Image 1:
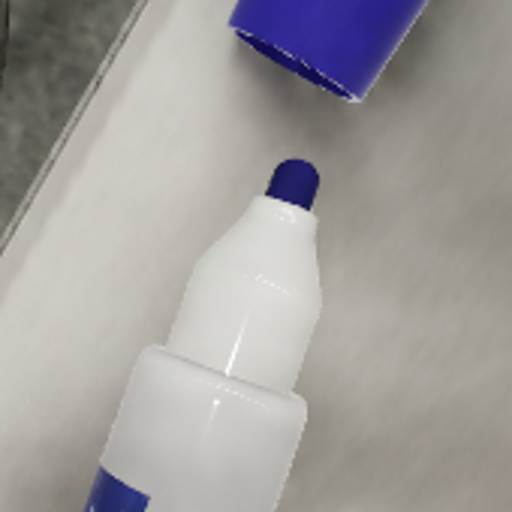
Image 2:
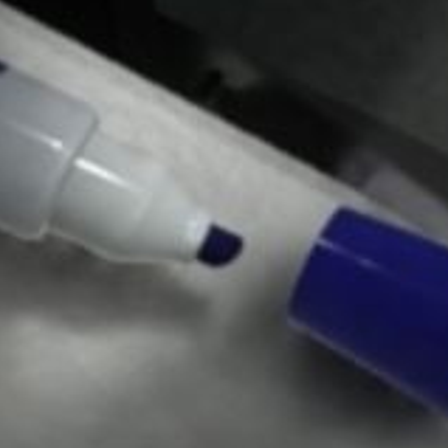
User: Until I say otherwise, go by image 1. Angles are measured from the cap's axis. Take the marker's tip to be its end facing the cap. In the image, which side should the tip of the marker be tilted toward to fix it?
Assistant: Right
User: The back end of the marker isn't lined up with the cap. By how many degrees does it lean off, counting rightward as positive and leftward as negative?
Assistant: +9°
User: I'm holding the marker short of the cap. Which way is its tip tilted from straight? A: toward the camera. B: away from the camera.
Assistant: B
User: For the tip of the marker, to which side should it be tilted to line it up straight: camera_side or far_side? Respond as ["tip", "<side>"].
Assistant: ["tip", "camera_side"]
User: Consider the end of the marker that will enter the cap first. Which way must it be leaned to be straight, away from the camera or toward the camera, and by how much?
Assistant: Toward the camera, 13°
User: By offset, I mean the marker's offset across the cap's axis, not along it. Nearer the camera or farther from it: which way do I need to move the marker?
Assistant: Farther from it.
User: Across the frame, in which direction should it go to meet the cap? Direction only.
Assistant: left
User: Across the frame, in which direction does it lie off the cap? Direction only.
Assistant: right
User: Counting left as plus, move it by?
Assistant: 5.5 mm
